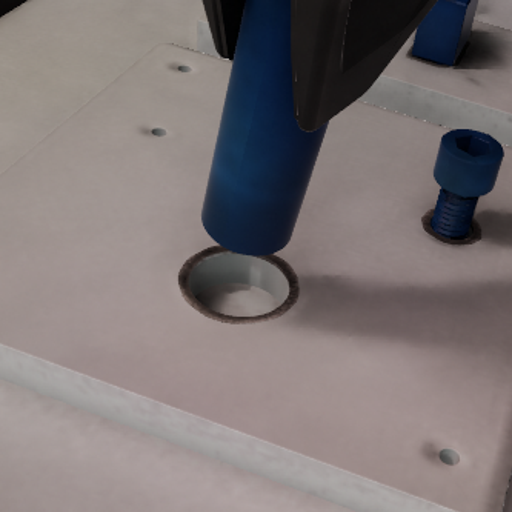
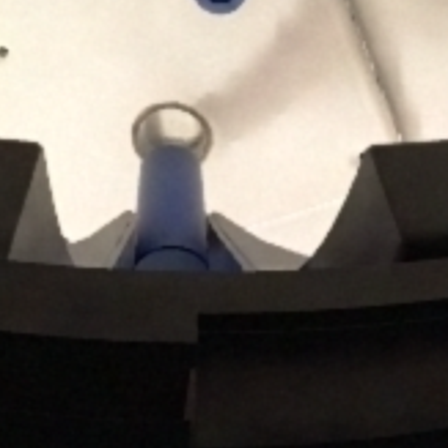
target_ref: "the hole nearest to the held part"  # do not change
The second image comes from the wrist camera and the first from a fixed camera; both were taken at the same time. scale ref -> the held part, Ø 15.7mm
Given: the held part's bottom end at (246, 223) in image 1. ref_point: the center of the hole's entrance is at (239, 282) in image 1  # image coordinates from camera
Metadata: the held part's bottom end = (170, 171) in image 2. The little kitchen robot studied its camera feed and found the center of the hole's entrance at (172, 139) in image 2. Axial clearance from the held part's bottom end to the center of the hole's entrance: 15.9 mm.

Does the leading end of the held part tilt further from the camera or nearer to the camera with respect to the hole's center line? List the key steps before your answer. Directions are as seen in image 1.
If it were straight, the held part would be seen about 53° from end-on
It's seen about 47° from end-on
Its back end leans 53 - 47 = 6° nearer to the camera, so its leading end points further from the camera
So: Further
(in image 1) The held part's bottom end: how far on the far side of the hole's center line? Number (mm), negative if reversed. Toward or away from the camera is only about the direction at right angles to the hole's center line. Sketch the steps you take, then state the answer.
Image 1: leading end at (246, 223), hole at (239, 282)
Image 2: leading end at (170, 171), hole at (172, 139)
Let g be the gap along the axis, d the offset away from image 1's camera, and s the offset to the right in image 1
s ≈ 0.3 mm
In image 1 it looks 10.1 mm out along the axis: 0.76 g + 0.65 d = 10.1
In image 2 it looks 2.9 mm across the axis (right is positive): -0.9 d + 0.44 s = 2.9
Solving: g = 15.9 mm, d = -3.1 mm
So: -3.1
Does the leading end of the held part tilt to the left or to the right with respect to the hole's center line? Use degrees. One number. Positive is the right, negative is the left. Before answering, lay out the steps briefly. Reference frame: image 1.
Leading end at (246, 223)
30 mm back along its center line: (286, 76)
If it were straight, that would be at (262, 57)
The difference has a component of 25.6 px to the right
At about 6.95 px/mm, that's 25.6 / 6.95 = 3.7 mm
Its back end leans asin(3.7 / 30) = 7° that way, so its leading end points to the left
So: -7
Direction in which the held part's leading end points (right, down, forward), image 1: [-0.27, 0.58, 0.77]
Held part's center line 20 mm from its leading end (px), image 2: (170, 209)
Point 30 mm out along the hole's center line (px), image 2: (150, 188)
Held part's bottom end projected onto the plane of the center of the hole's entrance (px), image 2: (180, 146)
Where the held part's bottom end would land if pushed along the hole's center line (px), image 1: (240, 294)
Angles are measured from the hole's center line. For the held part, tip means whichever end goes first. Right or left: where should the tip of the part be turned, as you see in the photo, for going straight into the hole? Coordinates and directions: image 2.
right
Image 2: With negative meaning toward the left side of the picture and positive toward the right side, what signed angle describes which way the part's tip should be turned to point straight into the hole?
+10°
